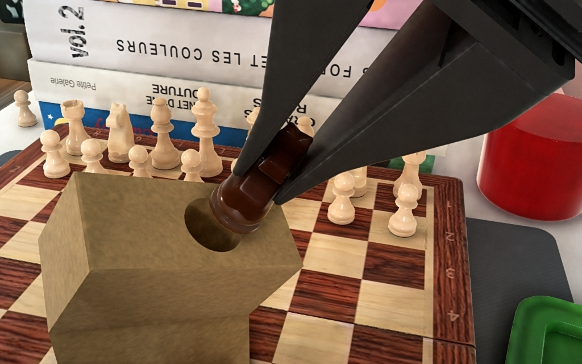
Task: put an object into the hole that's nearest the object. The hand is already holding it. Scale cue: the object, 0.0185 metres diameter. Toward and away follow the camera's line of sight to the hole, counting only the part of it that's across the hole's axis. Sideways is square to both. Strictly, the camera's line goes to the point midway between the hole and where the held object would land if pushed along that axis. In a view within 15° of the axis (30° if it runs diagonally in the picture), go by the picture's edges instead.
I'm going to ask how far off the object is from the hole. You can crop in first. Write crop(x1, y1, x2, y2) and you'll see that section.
crop(120, 150, 300, 330)
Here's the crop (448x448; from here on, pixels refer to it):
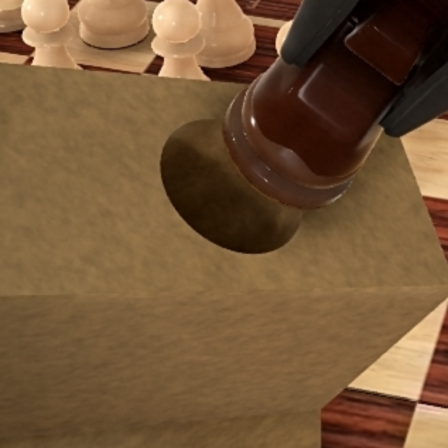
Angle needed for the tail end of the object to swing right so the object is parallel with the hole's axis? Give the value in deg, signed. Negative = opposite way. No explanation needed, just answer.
0.0
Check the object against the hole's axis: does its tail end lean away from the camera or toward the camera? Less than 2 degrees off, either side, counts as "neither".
neither
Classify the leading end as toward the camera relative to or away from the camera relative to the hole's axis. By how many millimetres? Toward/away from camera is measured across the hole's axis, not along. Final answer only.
8 mm away
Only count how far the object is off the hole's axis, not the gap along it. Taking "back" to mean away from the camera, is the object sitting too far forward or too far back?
too far back
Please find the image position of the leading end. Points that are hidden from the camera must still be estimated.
(285, 149)
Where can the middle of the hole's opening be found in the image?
(233, 184)
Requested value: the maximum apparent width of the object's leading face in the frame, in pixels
143
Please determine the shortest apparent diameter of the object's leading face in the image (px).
98
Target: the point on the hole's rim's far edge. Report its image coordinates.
(269, 143)
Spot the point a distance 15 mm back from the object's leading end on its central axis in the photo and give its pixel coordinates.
(345, 82)
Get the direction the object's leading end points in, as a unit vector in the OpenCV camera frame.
[-0.55, 0.58, 0.60]
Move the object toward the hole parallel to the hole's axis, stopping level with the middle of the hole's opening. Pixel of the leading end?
(276, 160)
